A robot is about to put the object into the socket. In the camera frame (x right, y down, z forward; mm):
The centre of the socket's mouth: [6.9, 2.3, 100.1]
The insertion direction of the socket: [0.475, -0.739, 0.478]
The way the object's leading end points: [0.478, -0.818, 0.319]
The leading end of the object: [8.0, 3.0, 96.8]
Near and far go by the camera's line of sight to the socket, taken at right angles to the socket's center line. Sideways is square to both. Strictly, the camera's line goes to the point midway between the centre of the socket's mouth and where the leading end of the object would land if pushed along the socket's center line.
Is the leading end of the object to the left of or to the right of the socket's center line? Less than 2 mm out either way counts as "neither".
neither
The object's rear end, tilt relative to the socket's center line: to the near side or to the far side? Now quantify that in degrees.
10.1° to the far side
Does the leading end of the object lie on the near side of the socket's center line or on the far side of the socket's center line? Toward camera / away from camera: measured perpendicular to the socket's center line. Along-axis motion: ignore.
near side
